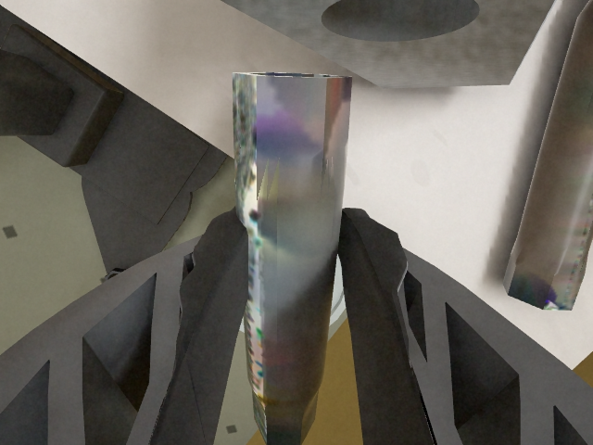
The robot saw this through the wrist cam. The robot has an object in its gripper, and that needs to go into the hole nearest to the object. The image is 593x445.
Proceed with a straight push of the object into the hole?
No. Swing the object's rear end 12° closer to the camera, pivoting on its leading end. Move the object 14.6 mm right and 2.3 mm farther from the camera. Then guide it straight in.
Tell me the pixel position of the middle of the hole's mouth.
(395, 20)
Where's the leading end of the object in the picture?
(292, 74)
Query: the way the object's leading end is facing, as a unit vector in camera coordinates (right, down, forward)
[0.03, -0.89, -0.46]
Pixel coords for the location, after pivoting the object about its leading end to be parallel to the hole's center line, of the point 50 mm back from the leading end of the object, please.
(283, 354)
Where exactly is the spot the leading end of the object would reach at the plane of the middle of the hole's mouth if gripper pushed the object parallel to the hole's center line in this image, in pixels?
(294, 14)
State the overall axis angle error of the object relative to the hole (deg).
12°
